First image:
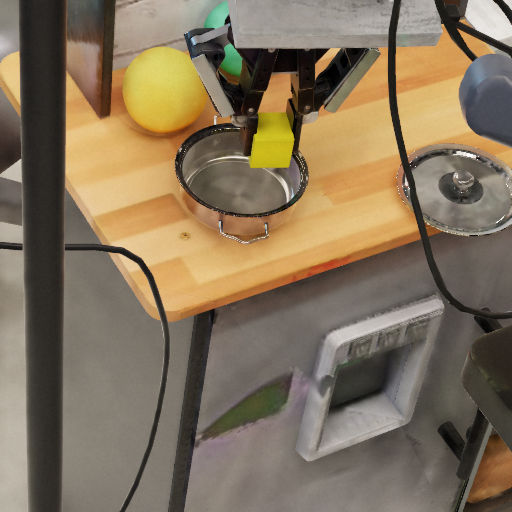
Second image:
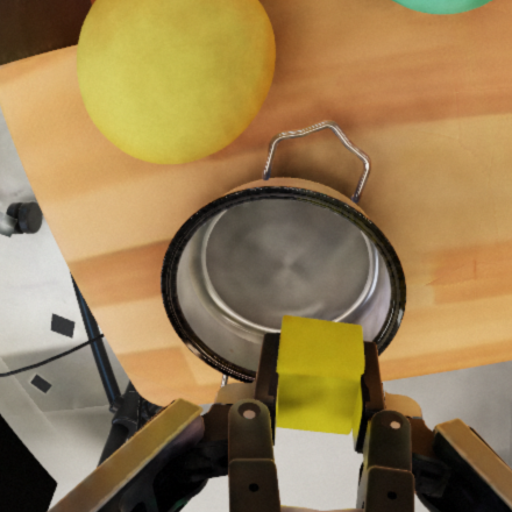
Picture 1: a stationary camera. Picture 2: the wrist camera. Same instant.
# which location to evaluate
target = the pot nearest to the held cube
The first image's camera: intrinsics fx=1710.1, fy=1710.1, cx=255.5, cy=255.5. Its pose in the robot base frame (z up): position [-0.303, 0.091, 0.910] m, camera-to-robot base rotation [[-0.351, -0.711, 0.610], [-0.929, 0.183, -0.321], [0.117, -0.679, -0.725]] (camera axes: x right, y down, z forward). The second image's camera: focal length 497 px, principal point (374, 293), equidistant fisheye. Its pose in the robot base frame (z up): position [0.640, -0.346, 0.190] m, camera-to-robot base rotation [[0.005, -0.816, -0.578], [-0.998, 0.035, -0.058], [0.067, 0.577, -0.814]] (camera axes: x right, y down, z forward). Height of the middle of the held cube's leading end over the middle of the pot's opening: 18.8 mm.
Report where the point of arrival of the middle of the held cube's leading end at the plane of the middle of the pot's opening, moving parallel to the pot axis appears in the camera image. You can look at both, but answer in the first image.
(263, 172)

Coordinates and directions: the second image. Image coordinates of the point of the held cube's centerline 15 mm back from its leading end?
(316, 376)

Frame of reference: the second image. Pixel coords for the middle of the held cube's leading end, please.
(317, 348)

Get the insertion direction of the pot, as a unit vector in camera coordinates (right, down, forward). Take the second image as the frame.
[-0.07, -0.58, 0.81]

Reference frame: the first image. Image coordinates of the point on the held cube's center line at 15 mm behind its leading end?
(269, 139)

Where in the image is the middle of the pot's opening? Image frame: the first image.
(242, 168)

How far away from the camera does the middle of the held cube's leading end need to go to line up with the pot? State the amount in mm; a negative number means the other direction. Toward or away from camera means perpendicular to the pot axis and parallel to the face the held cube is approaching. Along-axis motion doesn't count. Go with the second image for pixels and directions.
-5.6

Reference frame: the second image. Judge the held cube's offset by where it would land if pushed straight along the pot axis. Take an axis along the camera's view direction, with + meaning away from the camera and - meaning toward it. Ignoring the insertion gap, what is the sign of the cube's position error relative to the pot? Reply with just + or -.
+

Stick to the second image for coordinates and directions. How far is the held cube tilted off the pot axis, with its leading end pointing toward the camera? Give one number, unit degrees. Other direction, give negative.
1

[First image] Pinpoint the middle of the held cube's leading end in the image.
(266, 154)

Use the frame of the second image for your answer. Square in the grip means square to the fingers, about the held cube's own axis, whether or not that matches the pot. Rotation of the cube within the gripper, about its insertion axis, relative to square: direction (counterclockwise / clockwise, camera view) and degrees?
clockwise, 3°

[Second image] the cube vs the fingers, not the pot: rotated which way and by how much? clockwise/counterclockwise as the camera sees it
clockwise, 3°

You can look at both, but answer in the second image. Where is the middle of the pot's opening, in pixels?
(281, 303)

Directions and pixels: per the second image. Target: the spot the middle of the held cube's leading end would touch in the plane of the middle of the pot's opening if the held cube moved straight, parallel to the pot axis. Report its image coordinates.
(318, 317)

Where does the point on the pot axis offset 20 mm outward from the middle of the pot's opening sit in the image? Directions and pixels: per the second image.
(277, 335)

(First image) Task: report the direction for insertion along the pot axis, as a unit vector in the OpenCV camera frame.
[-0.12, 0.68, 0.72]

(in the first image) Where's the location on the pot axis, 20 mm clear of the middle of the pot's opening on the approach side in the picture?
(245, 149)
